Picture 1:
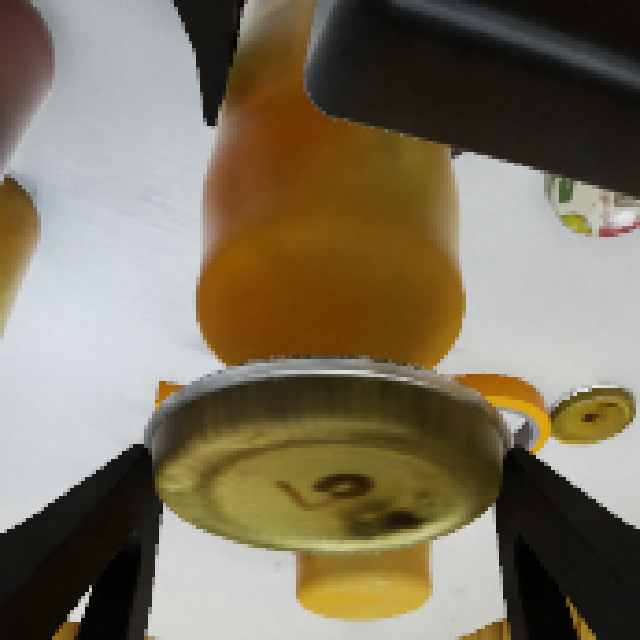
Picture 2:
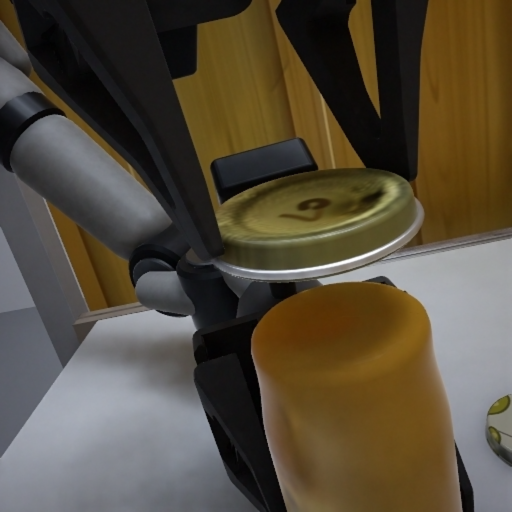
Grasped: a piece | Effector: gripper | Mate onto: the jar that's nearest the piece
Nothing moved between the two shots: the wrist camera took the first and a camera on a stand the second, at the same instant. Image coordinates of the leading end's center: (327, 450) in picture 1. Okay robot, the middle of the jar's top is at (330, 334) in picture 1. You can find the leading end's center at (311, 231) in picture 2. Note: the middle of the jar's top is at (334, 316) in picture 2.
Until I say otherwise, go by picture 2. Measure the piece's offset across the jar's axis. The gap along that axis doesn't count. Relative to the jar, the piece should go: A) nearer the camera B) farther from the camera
A
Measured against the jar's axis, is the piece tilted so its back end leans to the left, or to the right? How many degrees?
Right, 1.4°
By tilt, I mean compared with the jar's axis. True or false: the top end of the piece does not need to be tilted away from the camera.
False
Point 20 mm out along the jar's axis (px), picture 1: (330, 425)
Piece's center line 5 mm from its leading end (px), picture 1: (327, 478)
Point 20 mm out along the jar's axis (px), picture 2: (321, 253)
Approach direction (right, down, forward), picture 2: [0.23, 0.91, 0.34]
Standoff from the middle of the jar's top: 26 mm
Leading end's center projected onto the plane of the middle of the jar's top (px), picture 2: (328, 314)
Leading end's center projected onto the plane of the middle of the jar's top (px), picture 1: (327, 326)
